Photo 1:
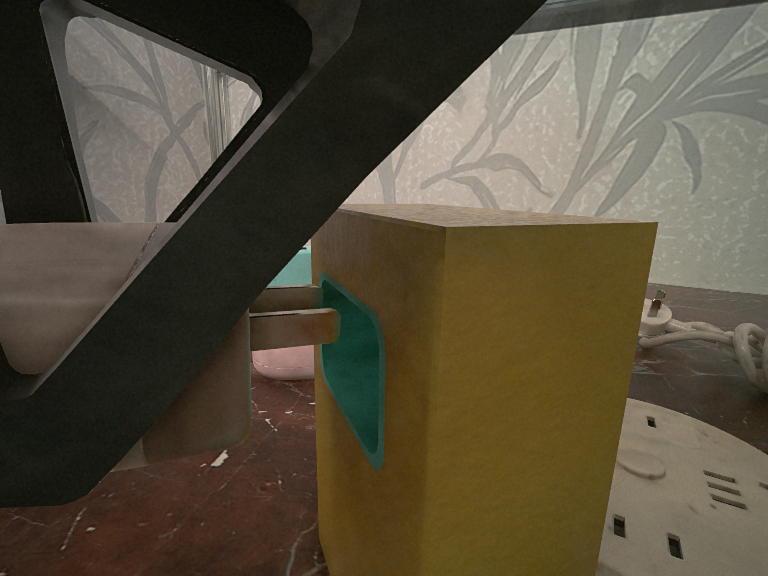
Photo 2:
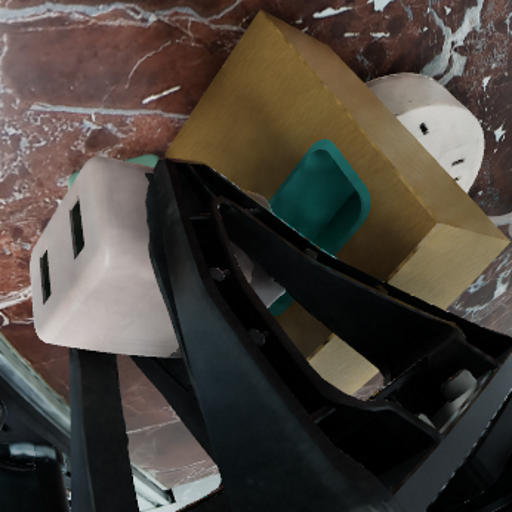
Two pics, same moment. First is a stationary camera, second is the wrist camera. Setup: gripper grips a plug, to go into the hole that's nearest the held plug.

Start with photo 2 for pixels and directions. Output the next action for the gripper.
Turn the plug 7 deg counterclockwise, as seen from its tail end. Move the plug 16.0 mm up in the image and 4.3 mm away from the camera. Then push it straight in.

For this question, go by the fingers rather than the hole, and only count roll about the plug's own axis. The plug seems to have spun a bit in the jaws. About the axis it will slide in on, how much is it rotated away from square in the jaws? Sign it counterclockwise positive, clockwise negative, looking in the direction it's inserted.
-2°

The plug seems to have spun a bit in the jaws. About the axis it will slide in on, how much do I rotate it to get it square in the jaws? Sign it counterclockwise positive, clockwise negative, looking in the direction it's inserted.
2°
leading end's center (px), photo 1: [330, 311]
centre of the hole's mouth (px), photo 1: [344, 354]
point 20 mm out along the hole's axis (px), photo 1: [251, 368]
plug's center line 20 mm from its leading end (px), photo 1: [217, 319]
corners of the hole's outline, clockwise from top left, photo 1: [320, 275], [379, 325], [377, 468], [322, 372]
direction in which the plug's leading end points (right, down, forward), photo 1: [0.92, -0.05, 0.38]
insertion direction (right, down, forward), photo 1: [0.92, -0.08, 0.37]
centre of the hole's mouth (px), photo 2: [297, 228]
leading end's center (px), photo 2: [282, 285]
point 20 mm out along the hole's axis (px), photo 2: [240, 215]
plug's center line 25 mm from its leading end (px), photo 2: [204, 276]
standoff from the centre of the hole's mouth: 5.4 mm
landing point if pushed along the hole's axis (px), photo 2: [297, 287]
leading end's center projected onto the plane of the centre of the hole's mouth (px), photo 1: [357, 308]

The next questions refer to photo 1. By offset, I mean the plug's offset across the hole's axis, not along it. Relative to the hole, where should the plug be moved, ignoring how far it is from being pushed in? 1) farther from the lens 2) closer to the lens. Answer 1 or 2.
1
